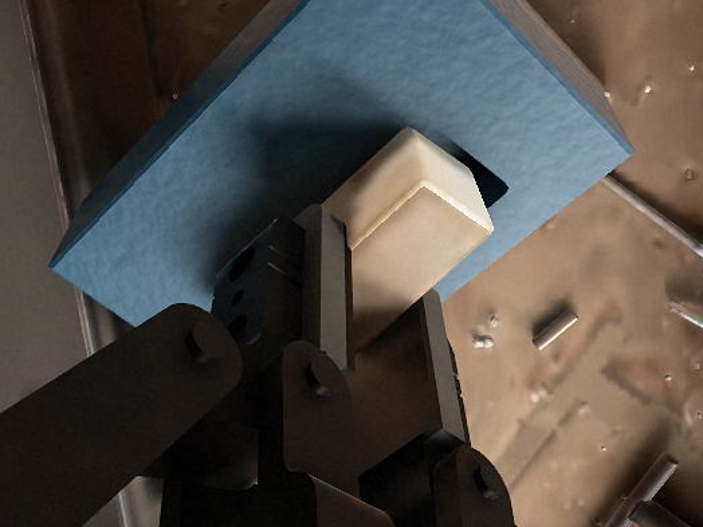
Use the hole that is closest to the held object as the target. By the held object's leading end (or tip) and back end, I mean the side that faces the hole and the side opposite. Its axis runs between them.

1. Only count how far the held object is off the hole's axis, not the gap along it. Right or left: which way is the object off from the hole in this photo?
It's off to the left.
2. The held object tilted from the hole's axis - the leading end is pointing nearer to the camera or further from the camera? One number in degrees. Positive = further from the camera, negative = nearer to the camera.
-1
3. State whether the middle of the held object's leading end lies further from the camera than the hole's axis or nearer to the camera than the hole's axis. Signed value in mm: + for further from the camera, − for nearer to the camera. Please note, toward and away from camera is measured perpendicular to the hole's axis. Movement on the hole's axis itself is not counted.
-3.7
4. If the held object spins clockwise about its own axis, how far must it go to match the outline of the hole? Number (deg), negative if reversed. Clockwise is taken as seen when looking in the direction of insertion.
0
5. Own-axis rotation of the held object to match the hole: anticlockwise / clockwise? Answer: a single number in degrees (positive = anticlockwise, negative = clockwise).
0
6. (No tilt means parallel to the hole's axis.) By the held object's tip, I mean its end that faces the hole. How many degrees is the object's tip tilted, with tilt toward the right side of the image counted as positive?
-6°
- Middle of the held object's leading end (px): (331, 248)
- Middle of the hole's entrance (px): (356, 257)
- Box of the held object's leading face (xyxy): [198, 117, 474, 361]
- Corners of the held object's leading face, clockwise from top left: (198, 320), (409, 117), (474, 173), (264, 361)
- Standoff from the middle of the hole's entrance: 3.0 mm
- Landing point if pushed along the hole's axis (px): (331, 240)
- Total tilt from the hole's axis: 7°
